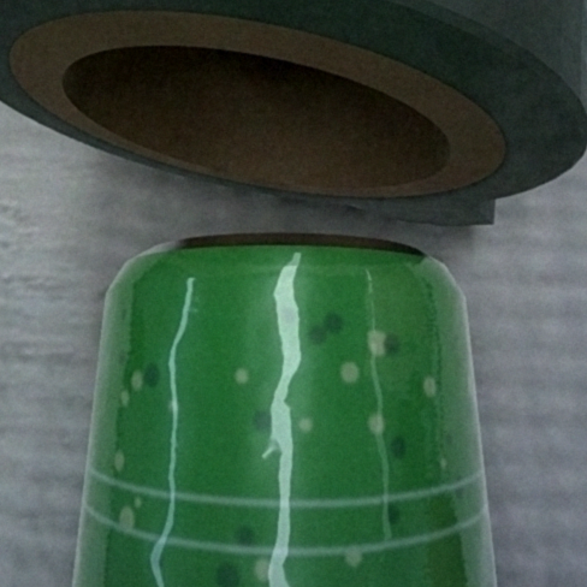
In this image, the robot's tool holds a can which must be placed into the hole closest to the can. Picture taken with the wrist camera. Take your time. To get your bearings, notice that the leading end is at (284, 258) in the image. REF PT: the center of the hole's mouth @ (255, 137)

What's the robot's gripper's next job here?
Swing the can's tail end 9° to the left and 4° further from the camera, pivoting on its leading end. Move the can 8.3 mm to the left and 8.7 mm nearer to the camera. Then push it straight in.
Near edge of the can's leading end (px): (296, 229)
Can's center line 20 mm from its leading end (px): (283, 388)
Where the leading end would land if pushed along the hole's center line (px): (301, 160)
